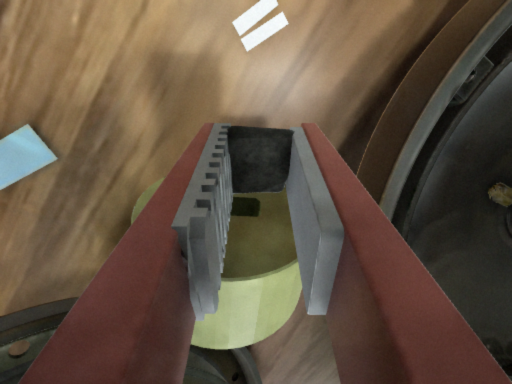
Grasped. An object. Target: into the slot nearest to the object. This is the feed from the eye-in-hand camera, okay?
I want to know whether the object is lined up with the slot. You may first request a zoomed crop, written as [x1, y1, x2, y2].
[130, 80, 360, 310]
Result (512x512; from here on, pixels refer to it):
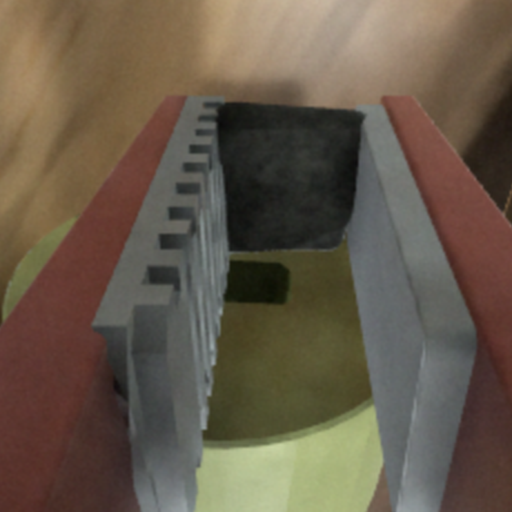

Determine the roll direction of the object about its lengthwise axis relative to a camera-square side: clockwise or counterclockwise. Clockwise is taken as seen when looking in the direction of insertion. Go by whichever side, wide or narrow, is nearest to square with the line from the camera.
counterclockwise

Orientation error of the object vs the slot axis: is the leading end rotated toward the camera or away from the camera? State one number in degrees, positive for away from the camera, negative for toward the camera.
18

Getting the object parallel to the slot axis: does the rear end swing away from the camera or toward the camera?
away

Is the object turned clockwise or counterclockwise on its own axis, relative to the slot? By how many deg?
0°

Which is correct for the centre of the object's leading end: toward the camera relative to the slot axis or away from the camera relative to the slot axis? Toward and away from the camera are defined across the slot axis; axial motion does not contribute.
toward

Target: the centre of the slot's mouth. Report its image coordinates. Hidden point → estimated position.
(220, 279)

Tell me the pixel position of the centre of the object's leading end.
(280, 243)

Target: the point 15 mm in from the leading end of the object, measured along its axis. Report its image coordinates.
(291, 158)

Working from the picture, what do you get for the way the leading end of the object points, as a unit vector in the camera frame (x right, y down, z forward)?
[-0.08, 0.63, 0.78]

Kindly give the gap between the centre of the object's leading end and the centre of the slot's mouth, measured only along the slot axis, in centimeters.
1.2 cm

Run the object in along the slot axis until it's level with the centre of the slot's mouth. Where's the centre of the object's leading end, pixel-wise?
(273, 312)

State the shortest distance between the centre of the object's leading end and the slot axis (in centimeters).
1.0 cm

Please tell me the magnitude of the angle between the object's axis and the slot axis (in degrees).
18°
